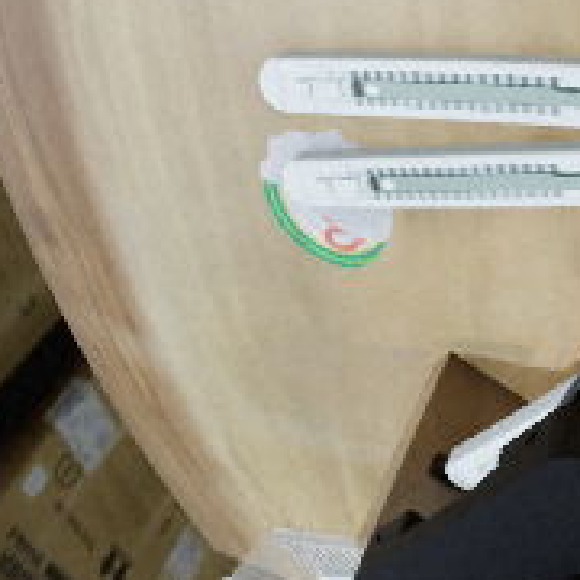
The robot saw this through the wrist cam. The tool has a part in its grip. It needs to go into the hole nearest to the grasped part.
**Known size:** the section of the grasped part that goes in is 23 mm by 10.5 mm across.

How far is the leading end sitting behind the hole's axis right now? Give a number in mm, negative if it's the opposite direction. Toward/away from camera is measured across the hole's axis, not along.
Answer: -2.4
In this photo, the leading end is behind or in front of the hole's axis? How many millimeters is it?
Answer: 2.4 mm in front
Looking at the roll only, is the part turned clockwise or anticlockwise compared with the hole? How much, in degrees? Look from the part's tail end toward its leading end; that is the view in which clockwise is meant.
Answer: 1° anticlockwise
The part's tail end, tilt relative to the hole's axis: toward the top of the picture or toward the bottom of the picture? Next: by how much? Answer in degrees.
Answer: 3° down
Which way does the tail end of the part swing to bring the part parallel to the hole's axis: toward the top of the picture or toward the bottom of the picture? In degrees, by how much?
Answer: 3° up
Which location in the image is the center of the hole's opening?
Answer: [457, 477]
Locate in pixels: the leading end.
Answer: [460, 475]
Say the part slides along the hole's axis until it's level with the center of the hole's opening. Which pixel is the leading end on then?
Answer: [453, 480]
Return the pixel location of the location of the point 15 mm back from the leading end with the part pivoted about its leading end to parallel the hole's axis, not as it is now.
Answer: [479, 464]
